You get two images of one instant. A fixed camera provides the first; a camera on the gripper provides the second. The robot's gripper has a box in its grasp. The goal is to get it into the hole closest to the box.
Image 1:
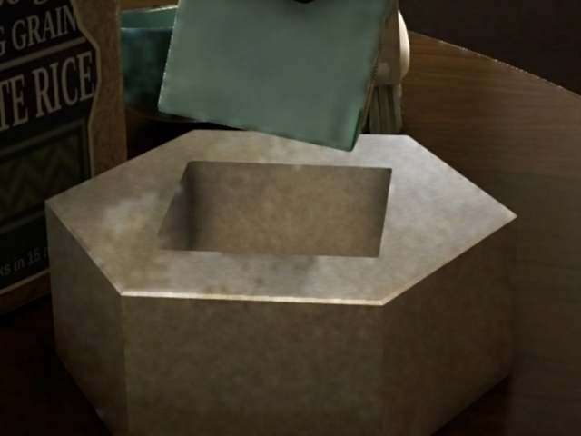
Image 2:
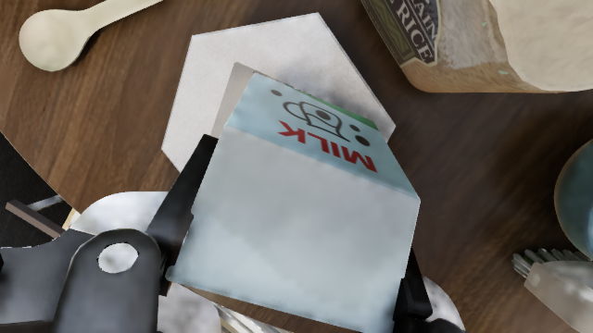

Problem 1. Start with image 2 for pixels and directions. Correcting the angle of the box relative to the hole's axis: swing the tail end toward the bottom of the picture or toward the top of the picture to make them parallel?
up
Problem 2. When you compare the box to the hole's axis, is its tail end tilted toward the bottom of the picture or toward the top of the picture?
down
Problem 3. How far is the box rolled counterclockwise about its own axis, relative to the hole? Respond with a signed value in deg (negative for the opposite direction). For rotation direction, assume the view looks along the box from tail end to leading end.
-1
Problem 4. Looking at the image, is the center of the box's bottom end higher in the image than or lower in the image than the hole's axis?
lower
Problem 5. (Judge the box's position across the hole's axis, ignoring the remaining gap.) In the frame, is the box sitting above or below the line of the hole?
Below
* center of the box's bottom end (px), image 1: (265, 122)
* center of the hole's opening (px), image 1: (278, 206)
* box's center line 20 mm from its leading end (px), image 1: (281, 48)
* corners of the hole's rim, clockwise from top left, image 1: (188, 160), (393, 166), (378, 257), (150, 249)
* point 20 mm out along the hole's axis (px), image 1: (276, 134)
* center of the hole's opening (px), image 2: (268, 138)
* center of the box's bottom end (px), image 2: (292, 148)
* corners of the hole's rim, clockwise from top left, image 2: (234, 60), (345, 109), (298, 209), (201, 163)
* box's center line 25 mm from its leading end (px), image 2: (291, 180)
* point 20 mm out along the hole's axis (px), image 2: (255, 145)
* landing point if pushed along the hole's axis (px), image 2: (299, 142)
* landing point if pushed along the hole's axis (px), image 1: (266, 182)
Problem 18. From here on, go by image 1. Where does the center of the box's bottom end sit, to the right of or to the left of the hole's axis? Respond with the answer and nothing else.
left
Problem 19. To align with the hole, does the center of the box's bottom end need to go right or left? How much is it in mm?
2.9 mm right
